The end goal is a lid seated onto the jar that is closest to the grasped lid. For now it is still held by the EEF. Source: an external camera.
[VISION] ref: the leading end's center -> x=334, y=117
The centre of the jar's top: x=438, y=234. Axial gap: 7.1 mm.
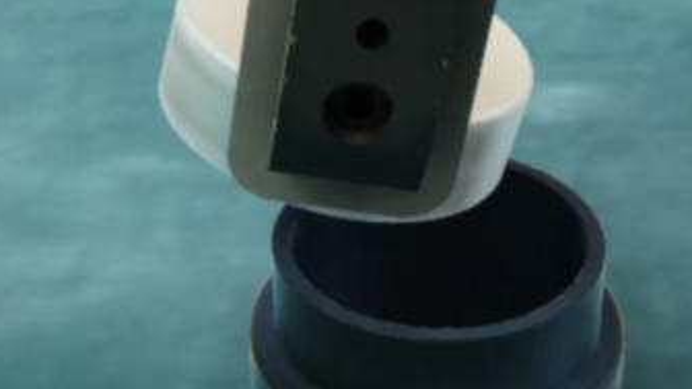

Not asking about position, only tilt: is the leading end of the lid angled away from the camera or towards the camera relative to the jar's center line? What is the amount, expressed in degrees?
0 degrees

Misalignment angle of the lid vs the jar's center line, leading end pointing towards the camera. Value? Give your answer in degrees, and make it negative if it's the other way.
0

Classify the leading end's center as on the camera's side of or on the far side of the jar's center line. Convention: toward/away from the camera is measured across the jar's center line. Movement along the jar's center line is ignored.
far side

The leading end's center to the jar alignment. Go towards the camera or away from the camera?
towards

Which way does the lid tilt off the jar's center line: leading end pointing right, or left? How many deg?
left, 14 degrees

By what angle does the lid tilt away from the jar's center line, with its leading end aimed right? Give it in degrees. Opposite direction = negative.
-14

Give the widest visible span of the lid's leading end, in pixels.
355 px

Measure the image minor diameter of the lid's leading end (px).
176 px

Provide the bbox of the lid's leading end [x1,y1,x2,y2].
[159, 28, 503, 223]

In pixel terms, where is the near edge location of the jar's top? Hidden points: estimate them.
x=443, y=341

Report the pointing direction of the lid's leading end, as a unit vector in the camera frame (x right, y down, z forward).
[-0.25, 0.86, 0.44]

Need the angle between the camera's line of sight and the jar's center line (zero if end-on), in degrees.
55 degrees

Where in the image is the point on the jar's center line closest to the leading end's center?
x=439, y=179

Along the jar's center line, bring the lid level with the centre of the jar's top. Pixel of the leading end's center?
x=334, y=170
